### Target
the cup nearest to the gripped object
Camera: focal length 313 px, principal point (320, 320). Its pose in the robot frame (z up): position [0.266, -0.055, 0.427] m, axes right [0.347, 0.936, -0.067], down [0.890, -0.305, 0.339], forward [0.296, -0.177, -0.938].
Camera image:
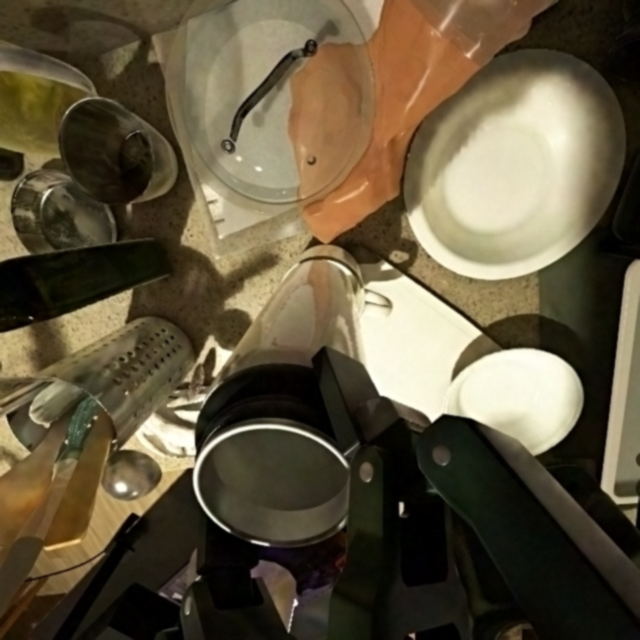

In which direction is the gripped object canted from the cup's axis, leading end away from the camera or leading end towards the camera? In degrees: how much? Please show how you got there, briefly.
If it were straight, the gripped object would be seen about 16° from end-on
It's seen about 17° from end-on
Its rear end leans 17 - 16 = 1° away from the camera, so its leading end points towards the camera
=> 1 degree towards
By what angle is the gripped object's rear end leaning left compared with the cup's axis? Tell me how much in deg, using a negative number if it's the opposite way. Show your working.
Leading end at (317, 295)
50 mm back along its center line: (313, 312)
If it were straight, that would be at (312, 311)
The difference has a component of 1.1 px right
At about 1.22 px/mm, that's 1.1 / 1.22 = 0.9 mm
Its rear end leans asin(0.9 / 50) = 1° that way, so its leading end points left
=> -1
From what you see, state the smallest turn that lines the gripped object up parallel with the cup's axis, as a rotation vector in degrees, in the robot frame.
[0, -1, 0]
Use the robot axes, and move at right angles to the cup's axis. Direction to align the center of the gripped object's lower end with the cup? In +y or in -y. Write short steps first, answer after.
Move right ≈ 5.1 mm, along [0.56, 0.83, 0.00]
Move away from the camera ≈ 11.4 mm, along [0.83, -0.56, 0.00]
y: 5.1 × 0.83 + 11.4 × -0.56 = -2.2 mm
=> -y
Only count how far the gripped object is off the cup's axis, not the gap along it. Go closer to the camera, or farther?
Farther.
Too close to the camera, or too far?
Too close.
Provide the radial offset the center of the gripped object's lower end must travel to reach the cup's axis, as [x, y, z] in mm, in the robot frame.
[12.3, -2.1, 0.0]
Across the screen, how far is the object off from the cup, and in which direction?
5.1 mm to the left
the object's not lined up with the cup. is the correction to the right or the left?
to the right
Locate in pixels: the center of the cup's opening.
(321, 299)
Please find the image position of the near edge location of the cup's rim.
(331, 260)
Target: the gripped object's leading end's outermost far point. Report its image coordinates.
(309, 327)
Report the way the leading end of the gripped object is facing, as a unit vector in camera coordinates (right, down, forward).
[0.05, -0.36, 0.93]
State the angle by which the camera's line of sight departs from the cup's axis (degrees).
17
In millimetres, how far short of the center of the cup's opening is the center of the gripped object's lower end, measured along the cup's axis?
Can't tell exactly at this size: roughly 20 to 54 mm. A closer look would settle it.
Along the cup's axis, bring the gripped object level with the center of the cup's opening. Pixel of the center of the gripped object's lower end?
(319, 288)
